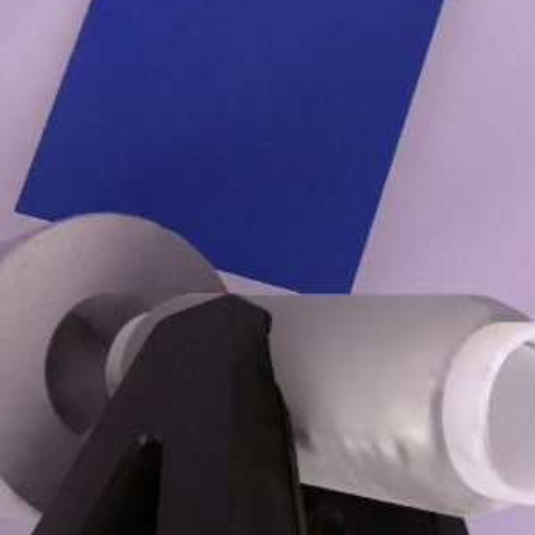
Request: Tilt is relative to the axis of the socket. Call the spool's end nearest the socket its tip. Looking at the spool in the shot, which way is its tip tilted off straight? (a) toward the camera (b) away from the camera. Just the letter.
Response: a

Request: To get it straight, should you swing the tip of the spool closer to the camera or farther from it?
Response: farther

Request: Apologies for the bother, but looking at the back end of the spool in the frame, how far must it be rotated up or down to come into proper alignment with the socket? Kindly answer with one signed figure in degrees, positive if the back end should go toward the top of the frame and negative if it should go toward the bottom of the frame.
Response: +5.4°
